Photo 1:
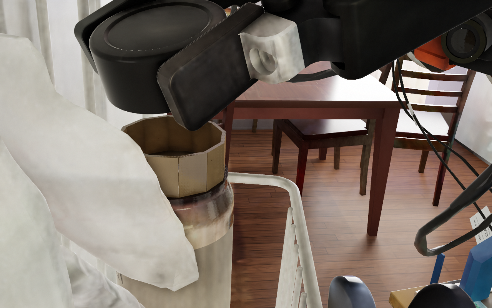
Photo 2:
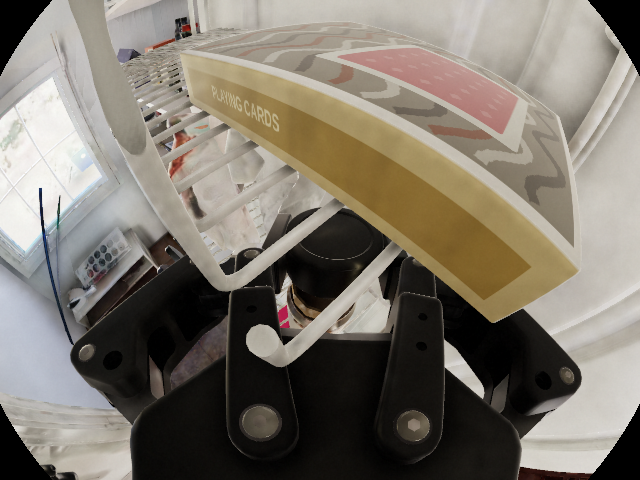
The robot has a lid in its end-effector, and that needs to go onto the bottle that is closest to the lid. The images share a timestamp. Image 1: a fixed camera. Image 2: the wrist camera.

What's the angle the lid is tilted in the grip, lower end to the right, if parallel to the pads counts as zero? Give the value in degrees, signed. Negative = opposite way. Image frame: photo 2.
-1

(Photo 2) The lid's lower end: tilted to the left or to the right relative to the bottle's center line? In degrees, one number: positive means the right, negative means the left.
+6

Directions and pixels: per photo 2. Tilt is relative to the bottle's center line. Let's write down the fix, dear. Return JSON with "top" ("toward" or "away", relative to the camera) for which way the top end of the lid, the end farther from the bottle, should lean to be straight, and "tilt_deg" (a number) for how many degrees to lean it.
{"top": "toward", "tilt_deg": 16}

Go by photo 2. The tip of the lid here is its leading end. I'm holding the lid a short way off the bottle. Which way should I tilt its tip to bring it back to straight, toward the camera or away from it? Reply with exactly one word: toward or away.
away

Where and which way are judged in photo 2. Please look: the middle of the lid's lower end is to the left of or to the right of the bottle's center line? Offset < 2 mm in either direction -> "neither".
neither

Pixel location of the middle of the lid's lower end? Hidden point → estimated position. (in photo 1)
[171, 76]

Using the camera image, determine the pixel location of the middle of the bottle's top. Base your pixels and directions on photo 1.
[172, 133]

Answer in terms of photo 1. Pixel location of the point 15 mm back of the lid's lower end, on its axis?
[160, 35]

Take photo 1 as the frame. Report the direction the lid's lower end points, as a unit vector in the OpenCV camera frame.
[0.12, 0.77, 0.62]

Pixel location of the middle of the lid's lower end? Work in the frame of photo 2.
[331, 262]

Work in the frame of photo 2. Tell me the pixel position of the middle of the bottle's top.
[326, 280]

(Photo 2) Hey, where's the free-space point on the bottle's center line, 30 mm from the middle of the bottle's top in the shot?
[332, 252]

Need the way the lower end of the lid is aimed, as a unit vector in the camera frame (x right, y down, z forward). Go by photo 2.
[-0.03, 0.77, 0.63]

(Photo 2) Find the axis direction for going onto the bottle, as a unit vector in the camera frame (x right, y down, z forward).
[-0.08, 0.55, 0.83]

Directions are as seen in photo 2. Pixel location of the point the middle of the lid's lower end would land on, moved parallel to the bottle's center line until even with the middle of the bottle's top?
[327, 280]

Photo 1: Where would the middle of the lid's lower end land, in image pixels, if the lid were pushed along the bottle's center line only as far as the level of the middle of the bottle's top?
[171, 133]
